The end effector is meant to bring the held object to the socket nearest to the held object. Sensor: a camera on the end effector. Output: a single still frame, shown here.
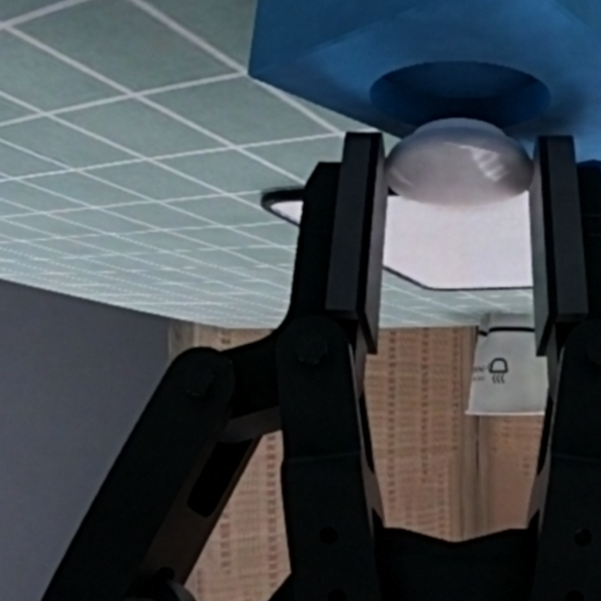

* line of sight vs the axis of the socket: 68°
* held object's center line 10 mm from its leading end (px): (458, 187)
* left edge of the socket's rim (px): (369, 97)
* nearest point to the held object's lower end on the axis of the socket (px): (459, 111)
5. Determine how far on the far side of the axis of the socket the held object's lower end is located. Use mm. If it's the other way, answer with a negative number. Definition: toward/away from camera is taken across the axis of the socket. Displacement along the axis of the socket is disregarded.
16.6
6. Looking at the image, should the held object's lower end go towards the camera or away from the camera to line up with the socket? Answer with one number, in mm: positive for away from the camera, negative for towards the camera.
-16.6
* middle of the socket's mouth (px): (459, 99)
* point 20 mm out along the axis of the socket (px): (457, 207)
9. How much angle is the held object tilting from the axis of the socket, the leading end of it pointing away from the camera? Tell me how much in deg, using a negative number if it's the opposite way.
9
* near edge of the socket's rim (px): (460, 60)
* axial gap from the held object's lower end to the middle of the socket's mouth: 2.4 mm
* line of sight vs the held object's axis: 62°
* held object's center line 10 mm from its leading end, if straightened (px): (458, 190)
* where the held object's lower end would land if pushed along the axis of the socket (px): (459, 131)
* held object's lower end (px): (459, 142)
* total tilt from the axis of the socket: 9°
